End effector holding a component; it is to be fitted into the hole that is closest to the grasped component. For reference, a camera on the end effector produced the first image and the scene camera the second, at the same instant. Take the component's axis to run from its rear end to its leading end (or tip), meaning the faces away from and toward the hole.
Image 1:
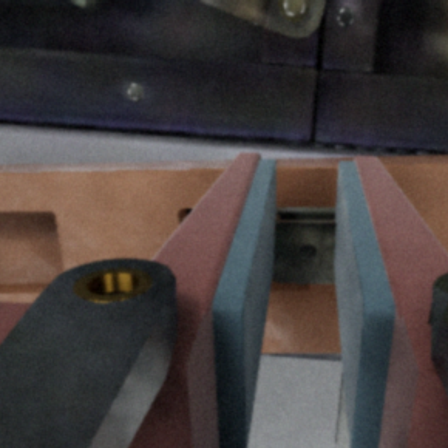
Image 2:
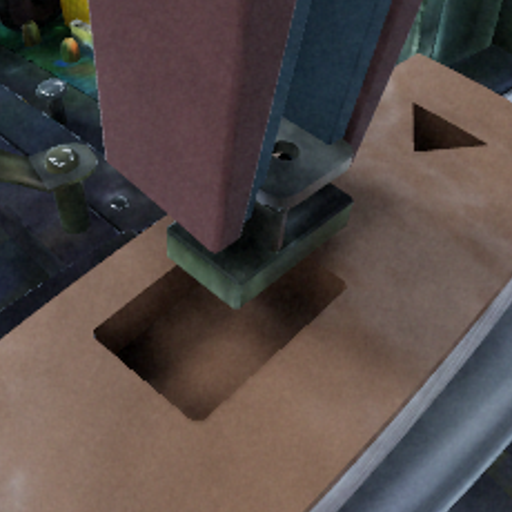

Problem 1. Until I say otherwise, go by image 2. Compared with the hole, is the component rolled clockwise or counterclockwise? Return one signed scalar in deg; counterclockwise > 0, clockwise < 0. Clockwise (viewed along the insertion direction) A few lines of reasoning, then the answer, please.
Across its leading end, its midline runs from (225, 212) to (297, 263)
Matched to the hole, that would run from (224, 212) to (297, 263)
So it's rolled about 2° clockwise
Final answer: -2
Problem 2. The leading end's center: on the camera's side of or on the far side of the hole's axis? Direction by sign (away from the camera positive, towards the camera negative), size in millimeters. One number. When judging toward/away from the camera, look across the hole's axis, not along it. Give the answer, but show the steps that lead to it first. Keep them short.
Image 2: leading end at (260, 236), hole at (223, 306)
Image 1: leading end at (294, 236), hole at (246, 250)
Let g be the gap along the axis, d the offset away from image 2's camera, and s the offset to the right in image 2
s ≈ 4.2 mm
In image 2 it looks 9.7 mm out along the axis: 0.62 g + 0.78 d - 0.03 s = 9.7
In image 1 it looks -7.3 mm out along the axis: 0.26 g - 0.89 d + 0.37 s = -7.3
Solving: g = 2.4 mm, d = 10.7 mm
Final answer: +10.7
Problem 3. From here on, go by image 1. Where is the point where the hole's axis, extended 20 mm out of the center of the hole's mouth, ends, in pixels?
(233, 274)
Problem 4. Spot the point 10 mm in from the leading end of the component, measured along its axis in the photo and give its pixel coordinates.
(293, 249)
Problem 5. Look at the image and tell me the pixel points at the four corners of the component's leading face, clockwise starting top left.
(240, 206), (350, 207), (347, 265), (242, 264)
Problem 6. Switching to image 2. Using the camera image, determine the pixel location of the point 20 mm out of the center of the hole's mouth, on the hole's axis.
(226, 187)
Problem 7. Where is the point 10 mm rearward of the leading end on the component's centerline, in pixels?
(268, 181)
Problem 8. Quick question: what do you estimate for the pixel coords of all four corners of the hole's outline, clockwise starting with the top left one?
(88, 333), (243, 214), (350, 285), (197, 425)
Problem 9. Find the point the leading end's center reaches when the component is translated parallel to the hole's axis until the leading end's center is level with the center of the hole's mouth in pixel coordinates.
(259, 249)
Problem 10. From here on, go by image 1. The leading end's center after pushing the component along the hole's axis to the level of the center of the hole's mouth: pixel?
(295, 234)
